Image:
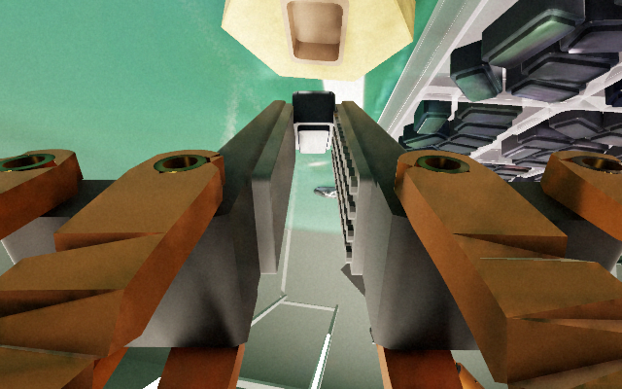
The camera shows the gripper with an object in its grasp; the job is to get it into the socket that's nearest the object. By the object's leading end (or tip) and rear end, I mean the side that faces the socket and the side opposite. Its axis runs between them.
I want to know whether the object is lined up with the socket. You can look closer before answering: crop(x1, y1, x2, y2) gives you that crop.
crop(180, 0, 390, 210)
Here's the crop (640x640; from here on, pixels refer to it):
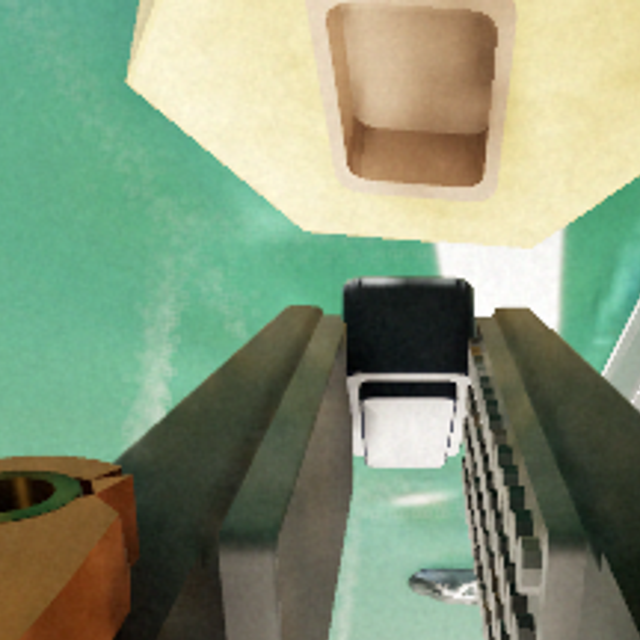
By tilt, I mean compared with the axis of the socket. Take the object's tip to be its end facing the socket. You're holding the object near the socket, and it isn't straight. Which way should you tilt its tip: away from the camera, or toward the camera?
toward
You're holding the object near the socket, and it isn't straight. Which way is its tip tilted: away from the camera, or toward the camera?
away
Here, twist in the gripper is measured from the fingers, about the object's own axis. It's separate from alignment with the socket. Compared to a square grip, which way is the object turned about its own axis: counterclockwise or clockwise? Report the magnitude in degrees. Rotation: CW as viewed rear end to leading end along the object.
clockwise, 1°
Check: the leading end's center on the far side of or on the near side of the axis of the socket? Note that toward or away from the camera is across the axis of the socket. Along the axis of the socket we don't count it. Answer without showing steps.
far side
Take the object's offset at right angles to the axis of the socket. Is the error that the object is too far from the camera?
Yes
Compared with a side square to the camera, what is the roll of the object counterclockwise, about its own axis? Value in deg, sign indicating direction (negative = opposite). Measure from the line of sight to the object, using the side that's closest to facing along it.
-1
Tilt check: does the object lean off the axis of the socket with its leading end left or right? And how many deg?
left, 6°
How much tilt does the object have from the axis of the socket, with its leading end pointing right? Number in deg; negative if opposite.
-6
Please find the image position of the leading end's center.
(406, 332)
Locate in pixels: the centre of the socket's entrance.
(413, 107)
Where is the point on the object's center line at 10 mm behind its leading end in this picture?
(406, 411)
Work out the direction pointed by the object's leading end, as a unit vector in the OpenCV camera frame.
[0.00, -0.98, 0.18]
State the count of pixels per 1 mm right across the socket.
8.4
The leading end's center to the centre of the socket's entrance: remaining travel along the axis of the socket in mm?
25.7 mm
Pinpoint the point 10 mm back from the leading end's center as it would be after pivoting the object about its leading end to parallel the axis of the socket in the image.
(397, 411)
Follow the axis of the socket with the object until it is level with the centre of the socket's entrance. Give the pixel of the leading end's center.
(427, 139)
